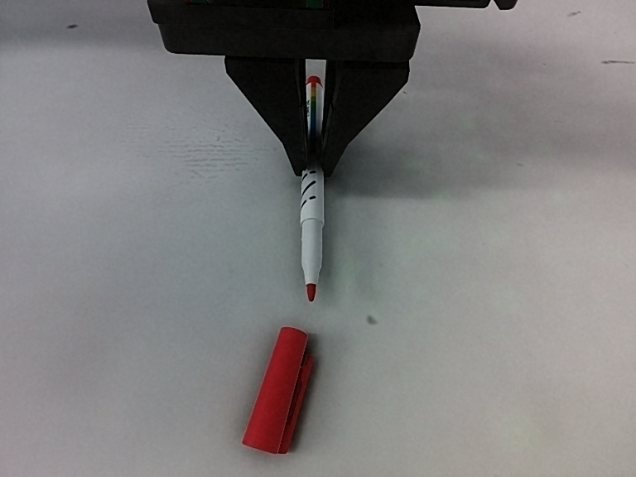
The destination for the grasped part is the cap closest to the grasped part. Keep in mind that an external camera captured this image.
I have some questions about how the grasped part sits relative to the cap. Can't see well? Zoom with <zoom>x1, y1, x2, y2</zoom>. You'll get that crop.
<zoom>230, 230, 380, 380</zoom>
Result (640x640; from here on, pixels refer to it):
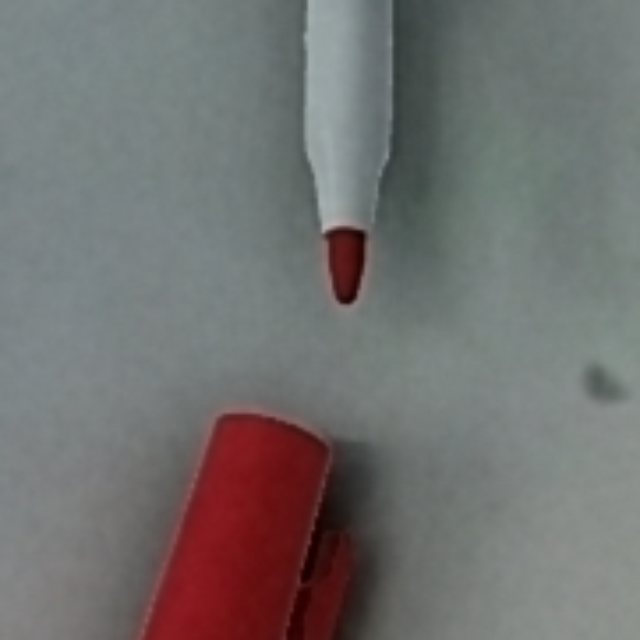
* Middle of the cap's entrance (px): (274, 435)
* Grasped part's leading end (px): (346, 304)
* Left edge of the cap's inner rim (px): (223, 420)
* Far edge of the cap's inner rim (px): (270, 450)
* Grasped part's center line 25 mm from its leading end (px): (348, 63)
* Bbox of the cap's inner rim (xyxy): [224, 414, 324, 456]
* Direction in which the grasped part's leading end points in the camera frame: [0.00, 0.84, -0.54]
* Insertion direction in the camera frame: [-0.25, 0.82, -0.51]
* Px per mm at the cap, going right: 11.2
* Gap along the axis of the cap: 10.7 mm
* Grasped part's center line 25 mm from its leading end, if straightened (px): (414, 69)
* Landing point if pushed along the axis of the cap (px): (312, 419)
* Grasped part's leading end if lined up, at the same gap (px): (307, 326)
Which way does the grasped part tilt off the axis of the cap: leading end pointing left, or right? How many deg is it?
Right, 14°
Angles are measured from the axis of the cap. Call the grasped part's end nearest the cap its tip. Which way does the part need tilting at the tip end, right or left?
Left
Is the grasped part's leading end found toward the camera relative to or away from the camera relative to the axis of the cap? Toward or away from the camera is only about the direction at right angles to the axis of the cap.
Toward
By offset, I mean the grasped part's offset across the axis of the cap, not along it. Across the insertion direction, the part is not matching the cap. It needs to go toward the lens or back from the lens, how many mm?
Back from the lens, 8.0 mm.
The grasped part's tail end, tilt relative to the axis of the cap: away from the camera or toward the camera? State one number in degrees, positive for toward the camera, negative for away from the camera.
-2
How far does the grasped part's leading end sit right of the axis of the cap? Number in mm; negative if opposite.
2.8
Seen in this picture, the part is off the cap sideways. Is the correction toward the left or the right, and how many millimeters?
Toward the left, 2.8 mm
